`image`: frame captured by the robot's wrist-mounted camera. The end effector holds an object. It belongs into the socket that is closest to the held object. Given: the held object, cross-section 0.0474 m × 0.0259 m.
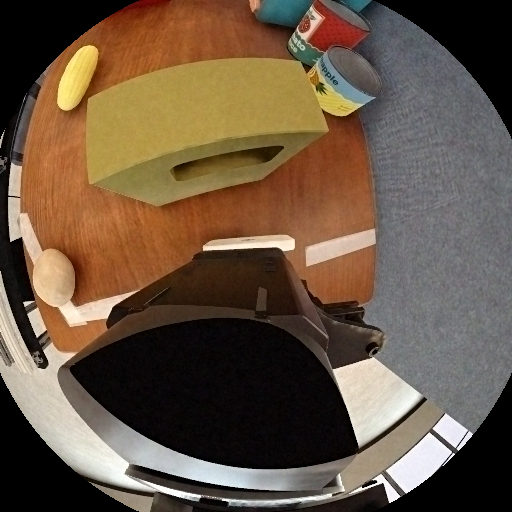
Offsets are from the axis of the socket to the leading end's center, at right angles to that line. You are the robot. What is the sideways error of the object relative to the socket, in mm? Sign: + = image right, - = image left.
+1.0 mm

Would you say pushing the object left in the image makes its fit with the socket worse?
No

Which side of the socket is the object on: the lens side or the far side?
the far side

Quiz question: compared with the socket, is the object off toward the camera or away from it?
Away from it

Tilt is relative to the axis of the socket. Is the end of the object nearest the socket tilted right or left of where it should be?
right

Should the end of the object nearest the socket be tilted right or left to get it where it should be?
left

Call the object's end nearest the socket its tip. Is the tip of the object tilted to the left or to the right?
The tip is tilted to the right.
